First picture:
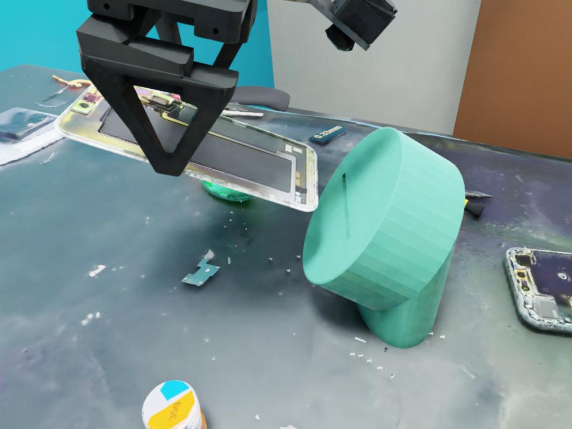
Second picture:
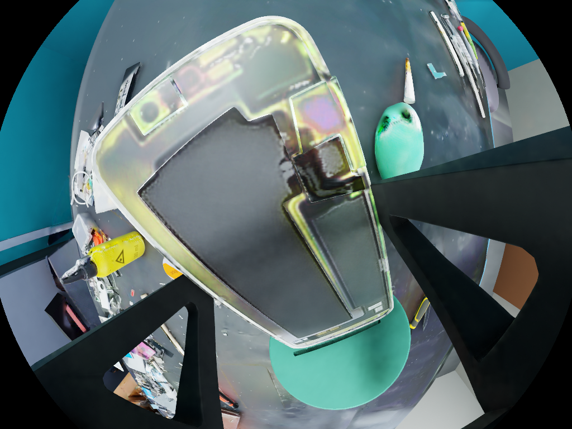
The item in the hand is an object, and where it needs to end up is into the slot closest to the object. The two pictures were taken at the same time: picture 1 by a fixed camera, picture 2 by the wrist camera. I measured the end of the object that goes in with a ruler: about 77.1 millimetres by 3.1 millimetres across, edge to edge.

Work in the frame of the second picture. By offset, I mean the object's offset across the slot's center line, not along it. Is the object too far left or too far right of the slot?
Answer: right
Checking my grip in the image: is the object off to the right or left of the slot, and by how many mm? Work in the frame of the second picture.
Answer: Right, 9 mm
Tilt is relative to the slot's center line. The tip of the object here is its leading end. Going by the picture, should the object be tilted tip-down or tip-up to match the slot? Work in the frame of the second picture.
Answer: tip-up
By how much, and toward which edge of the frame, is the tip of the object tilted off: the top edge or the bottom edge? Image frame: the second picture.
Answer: 7° toward the bottom edge
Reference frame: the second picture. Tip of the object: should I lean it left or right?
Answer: Left.
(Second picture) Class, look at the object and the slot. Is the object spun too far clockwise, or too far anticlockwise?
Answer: clockwise
